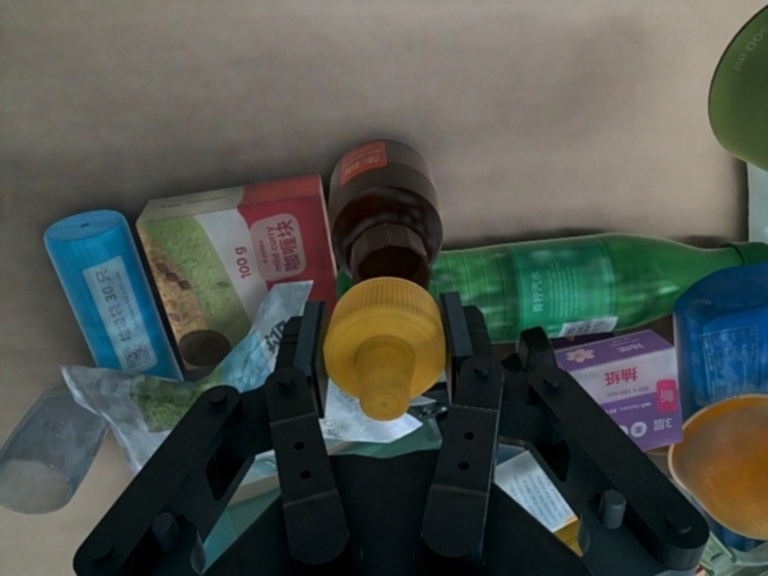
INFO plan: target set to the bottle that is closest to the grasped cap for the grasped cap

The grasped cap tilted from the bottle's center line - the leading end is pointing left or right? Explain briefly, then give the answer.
Leading end at [386, 321]
30 mm back along its center line: [388, 376]
If it were straight, that would be at [395, 375]
The difference has a component of 7.5 px left
At about 3.18 px/mm, that's 7.5 / 3.18 = 2.4 mm
Its tail end leans asin(2.4 / 30) = 5° that way, so its leading end points right
=> right
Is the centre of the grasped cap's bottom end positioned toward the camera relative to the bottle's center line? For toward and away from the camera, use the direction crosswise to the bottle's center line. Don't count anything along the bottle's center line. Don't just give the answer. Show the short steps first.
Leading end at [386, 321], bottle at [392, 277]
Gap along the axis ≈ 49.6 mm
Pushed straight on, it lands at [375, 255]
Its miss has a component of 25.0 px toward the camera
Scale that way ≈ 2.0 px/mm
Offset = 25.0 / 2.0 = 12.5 mm
=> yes
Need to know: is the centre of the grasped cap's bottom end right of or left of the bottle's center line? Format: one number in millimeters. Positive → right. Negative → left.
-5.6
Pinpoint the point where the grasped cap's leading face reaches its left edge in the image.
[333, 329]
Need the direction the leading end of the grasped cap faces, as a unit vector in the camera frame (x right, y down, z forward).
[-0.02, -0.53, 0.85]
